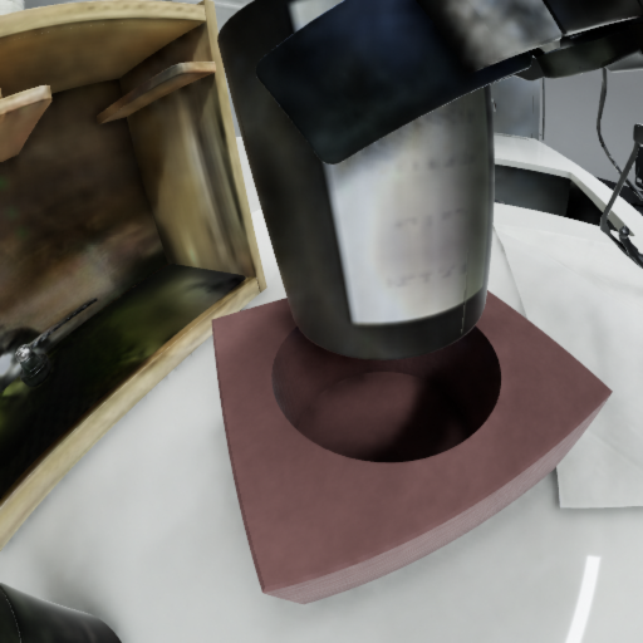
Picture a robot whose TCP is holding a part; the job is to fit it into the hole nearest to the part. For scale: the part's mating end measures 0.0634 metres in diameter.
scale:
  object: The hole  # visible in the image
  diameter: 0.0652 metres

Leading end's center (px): (388, 296)
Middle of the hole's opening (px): (387, 358)
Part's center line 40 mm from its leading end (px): (375, 173)
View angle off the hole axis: 47 degrees
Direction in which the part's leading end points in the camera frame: [0.18, 0.80, 0.58]
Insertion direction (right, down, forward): [0.11, 0.80, 0.59]
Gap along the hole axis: 6 mm
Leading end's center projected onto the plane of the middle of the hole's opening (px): (388, 311)
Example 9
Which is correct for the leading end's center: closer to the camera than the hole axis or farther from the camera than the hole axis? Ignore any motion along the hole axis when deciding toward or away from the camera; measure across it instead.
Farther
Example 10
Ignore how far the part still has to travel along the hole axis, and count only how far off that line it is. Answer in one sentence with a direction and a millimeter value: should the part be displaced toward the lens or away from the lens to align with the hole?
It should be displaced 23 mm toward the lens.
